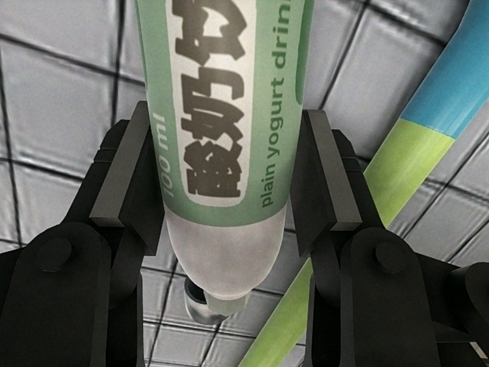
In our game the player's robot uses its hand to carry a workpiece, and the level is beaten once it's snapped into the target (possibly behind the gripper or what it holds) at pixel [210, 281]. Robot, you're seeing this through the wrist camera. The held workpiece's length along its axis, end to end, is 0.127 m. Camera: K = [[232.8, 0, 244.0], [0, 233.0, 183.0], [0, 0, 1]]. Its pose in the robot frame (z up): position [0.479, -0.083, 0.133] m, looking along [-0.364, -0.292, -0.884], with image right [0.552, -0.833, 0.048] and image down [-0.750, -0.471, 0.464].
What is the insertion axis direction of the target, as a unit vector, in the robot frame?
[-0.85, -0.53, 0.01]
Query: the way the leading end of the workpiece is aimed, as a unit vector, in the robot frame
[-0.86, -0.51, -0.06]
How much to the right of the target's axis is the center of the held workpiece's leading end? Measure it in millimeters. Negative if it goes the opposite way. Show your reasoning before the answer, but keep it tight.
Leading end at [227, 293], target at [210, 281]
Gap along the axis ≈ 5.9 mm
Pushed straight in, it lands at [227, 302]
Its miss has a component of 16.2 px to the right
Scale that way ≈ 2.19 px/mm
Offset = 16.2 / 2.19 = 7.4 mm
=> 7.4
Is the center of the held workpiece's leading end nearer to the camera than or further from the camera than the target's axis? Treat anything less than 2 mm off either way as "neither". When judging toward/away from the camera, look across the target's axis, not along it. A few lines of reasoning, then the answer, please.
Leading end at [227, 293], target at [210, 281]
Gap along the axis ≈ 5.9 mm
Pushed straight in, it lands at [227, 302]
Its miss has a component of 22.0 px nearer to the camera
Scale that way ≈ 1.88 px/mm
Offset = 22.0 / 1.88 = 11.7 mm
=> nearer
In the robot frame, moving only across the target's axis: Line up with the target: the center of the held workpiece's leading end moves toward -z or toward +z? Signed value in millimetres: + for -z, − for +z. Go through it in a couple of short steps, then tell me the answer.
Move to the right ≈ -7.4 mm, along [0.52, -0.85, -0.08]
Move further from the camera ≈ 11.7 mm, along [-0.05, 0.06, -1.00]
z: -7.4 × -0.08 + 11.7 × -1.0 = -11.1 mm
=> 11.1
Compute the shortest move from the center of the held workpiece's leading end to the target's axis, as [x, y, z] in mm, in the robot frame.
[-4.4, 7.0, -11.1]
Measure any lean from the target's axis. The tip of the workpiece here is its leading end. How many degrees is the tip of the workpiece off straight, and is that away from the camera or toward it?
4°, away from the camera
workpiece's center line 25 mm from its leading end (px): [227, 251]
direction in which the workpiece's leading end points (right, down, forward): [-0.05, 0.86, 0.51]
